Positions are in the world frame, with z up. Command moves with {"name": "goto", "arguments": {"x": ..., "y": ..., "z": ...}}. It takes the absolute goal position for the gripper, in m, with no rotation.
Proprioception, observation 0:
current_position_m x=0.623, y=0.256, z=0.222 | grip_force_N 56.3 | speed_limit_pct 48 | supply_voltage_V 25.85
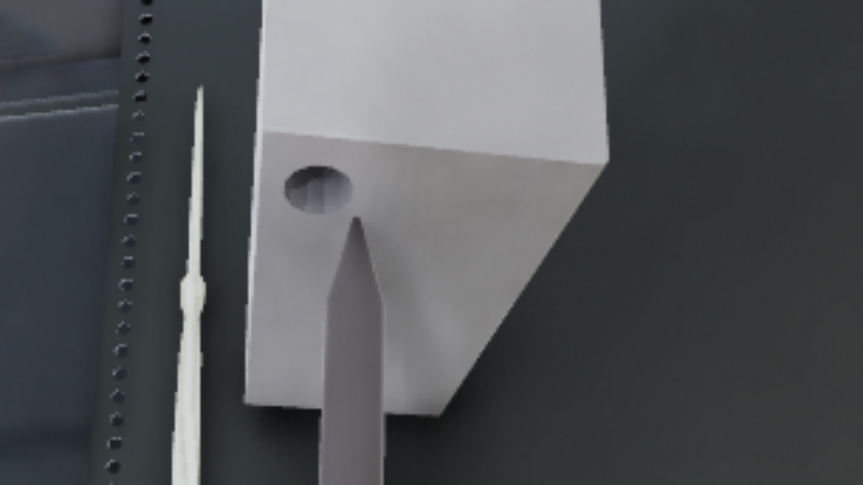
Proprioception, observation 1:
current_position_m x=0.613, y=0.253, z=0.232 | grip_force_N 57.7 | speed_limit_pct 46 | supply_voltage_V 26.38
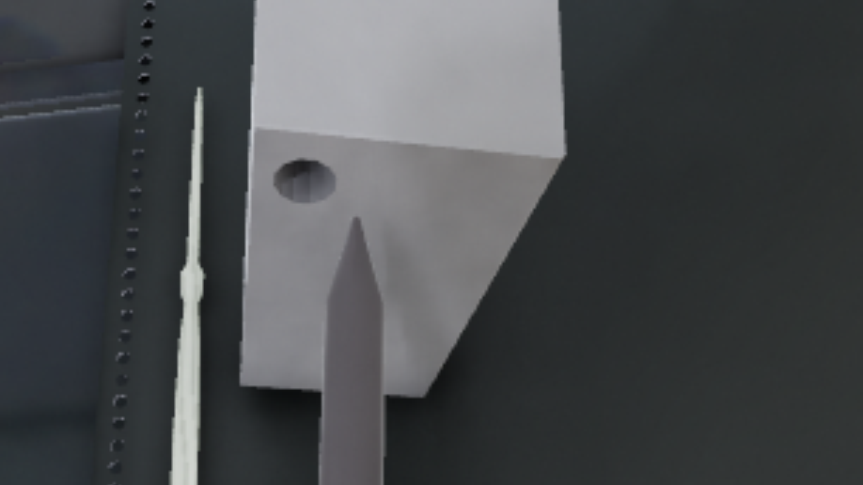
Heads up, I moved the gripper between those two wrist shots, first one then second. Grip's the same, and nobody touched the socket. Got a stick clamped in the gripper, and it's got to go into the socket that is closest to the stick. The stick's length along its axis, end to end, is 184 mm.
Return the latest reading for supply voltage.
26.38 V
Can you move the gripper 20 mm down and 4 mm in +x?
{"name": "goto", "arguments": {"x": 0.617, "y": 0.253, "z": 0.212}}
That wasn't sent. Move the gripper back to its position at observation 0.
{"name": "goto", "arguments": {"x": 0.623, "y": 0.256, "z": 0.222}}
